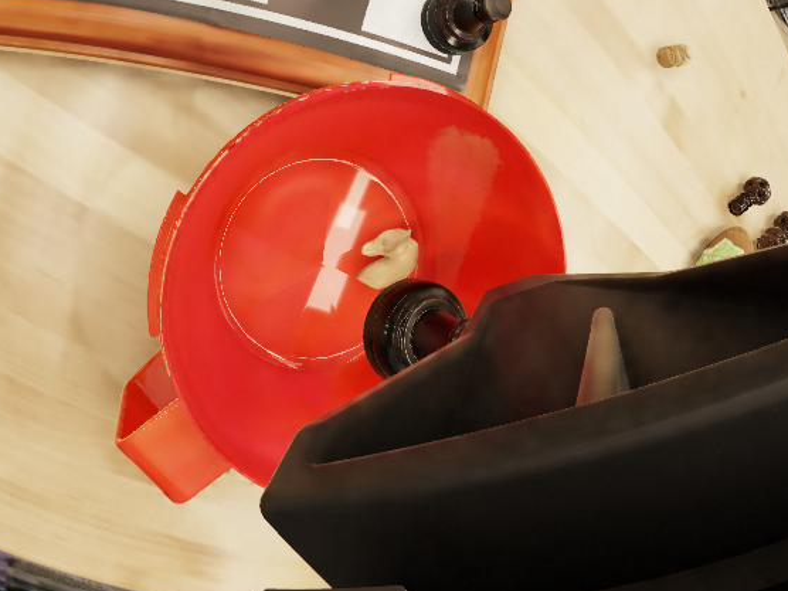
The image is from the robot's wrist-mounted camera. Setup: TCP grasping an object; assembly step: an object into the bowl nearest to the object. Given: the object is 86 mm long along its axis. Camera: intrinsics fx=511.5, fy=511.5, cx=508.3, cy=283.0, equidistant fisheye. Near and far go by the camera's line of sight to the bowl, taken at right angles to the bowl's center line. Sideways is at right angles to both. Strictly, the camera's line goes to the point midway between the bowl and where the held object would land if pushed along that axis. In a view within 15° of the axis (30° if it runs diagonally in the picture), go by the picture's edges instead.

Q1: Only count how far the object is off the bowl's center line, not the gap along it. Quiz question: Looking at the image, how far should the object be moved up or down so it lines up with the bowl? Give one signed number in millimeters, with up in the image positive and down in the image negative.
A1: +1.5 mm
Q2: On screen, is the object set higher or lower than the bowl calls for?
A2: lower
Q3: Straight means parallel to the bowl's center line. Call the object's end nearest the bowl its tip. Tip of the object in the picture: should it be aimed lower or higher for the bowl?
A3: higher
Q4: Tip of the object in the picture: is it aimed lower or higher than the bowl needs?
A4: lower
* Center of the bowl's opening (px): (397, 317)
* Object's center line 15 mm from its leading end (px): (442, 339)
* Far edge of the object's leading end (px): (447, 357)
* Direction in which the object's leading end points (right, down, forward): [-0.69, -0.04, 0.72]
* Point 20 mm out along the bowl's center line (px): (429, 338)
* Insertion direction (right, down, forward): [-0.60, -0.24, 0.76]
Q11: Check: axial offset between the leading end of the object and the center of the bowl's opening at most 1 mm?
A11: No
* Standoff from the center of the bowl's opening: 10.8 mm
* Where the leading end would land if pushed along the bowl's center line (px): (394, 321)
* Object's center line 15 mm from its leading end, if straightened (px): (436, 351)
